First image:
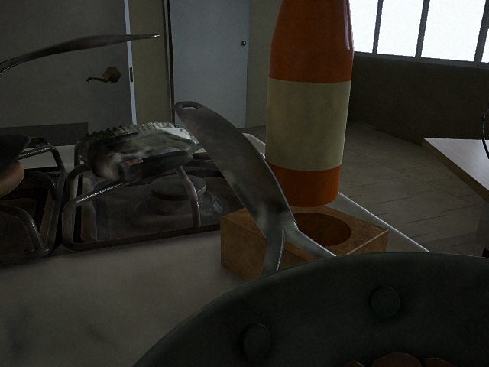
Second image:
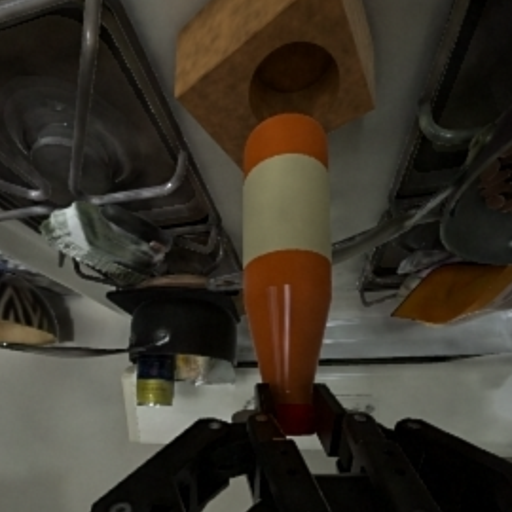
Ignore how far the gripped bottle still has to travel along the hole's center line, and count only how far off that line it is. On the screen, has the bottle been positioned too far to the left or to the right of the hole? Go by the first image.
It has been positioned too far to the left.
